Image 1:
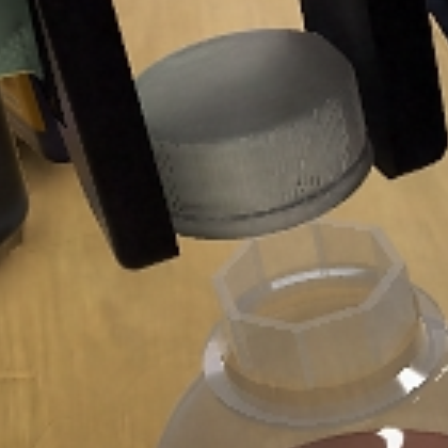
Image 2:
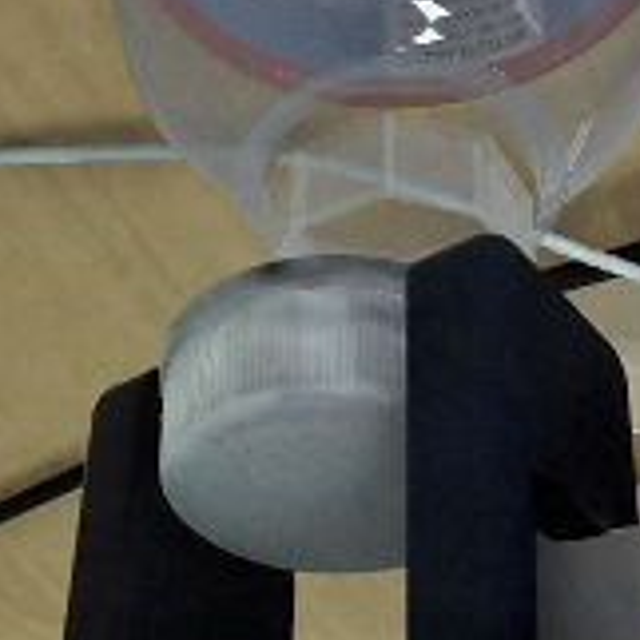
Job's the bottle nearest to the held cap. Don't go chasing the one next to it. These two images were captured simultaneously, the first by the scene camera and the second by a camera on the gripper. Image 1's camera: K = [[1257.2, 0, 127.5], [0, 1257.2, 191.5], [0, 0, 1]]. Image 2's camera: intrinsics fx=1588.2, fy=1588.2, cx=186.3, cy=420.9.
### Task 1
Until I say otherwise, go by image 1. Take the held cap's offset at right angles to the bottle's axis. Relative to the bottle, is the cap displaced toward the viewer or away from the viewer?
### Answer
Away from the viewer

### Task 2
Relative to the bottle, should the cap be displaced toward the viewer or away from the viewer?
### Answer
Toward the viewer

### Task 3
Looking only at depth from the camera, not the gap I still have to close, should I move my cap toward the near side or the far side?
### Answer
Toward the near side.

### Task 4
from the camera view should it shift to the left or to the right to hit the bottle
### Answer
to the right

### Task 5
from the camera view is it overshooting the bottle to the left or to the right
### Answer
to the left

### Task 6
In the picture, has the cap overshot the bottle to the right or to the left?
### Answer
It has overshot to the left.
